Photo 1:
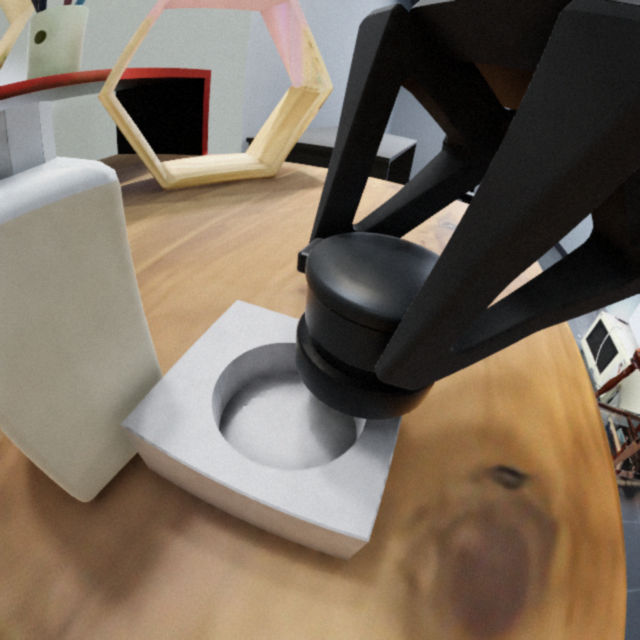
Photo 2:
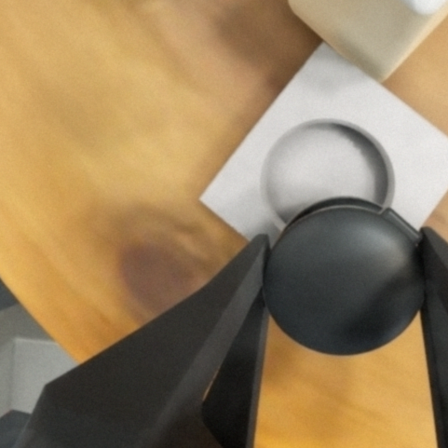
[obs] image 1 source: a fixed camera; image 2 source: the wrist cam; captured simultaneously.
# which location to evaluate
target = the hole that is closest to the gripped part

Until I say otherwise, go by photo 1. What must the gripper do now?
Move the gripped part 20 mm left and 16 mm to the near side. Then slide it straight in.
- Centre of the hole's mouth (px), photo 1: (290, 397)
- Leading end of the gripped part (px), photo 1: (364, 362)
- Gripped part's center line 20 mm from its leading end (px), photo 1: (378, 311)
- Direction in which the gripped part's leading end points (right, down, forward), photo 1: [-0.10, 0.78, 0.62]
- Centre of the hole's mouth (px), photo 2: (327, 184)
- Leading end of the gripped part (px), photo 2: (344, 259)
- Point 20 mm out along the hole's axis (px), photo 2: (328, 188)
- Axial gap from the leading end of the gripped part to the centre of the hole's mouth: 4 mm
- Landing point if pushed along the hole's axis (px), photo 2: (343, 256)
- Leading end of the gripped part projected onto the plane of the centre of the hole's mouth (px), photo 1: (362, 370)
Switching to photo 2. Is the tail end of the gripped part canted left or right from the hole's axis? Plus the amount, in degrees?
0 degrees
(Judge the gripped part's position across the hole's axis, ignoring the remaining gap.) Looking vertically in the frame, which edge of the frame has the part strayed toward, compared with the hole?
The bottom edge
